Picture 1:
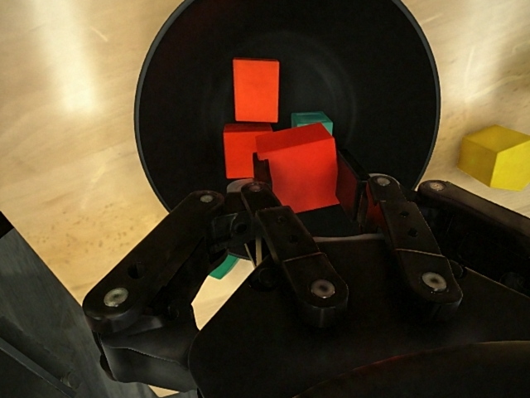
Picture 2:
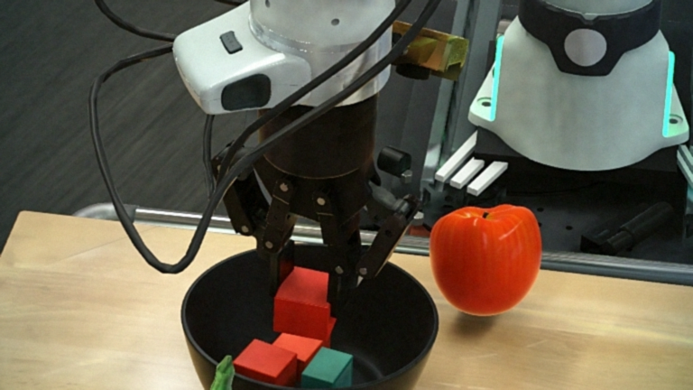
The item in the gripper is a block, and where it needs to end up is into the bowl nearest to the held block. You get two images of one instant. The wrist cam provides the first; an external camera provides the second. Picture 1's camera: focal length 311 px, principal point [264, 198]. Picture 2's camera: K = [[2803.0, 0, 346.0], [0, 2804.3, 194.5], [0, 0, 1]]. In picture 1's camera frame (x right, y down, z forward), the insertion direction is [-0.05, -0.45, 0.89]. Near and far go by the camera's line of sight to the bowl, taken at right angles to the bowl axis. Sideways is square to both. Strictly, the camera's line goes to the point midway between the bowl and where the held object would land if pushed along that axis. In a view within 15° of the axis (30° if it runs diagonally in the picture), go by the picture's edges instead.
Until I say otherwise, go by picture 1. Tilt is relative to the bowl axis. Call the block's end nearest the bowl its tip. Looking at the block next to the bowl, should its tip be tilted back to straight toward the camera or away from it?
Its tip should be tilted back away from the camera.
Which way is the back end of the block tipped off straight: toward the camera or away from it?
The back end is tipped away from the camera.
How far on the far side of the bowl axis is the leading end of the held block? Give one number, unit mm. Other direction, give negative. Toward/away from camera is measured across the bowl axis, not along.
8.9
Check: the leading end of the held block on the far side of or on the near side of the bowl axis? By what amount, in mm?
8.9 mm to the far side
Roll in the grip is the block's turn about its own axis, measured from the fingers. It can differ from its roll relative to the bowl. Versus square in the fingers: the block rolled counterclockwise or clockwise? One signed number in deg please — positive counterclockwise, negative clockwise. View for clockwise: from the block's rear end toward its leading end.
12.2
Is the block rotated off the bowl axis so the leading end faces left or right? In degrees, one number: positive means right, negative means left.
-0.1
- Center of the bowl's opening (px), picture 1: [289, 143]
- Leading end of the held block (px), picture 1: [293, 158]
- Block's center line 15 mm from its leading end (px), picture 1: [297, 169]
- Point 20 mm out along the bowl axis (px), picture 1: [294, 155]
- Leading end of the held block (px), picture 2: [307, 320]
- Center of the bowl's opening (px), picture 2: [310, 314]
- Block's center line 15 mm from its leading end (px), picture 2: [308, 302]
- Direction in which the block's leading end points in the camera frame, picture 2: [-0.05, 0.81, 0.58]
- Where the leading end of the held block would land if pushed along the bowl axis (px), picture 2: [307, 321]
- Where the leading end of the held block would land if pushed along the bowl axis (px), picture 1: [293, 158]
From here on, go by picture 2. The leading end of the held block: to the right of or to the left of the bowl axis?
Left
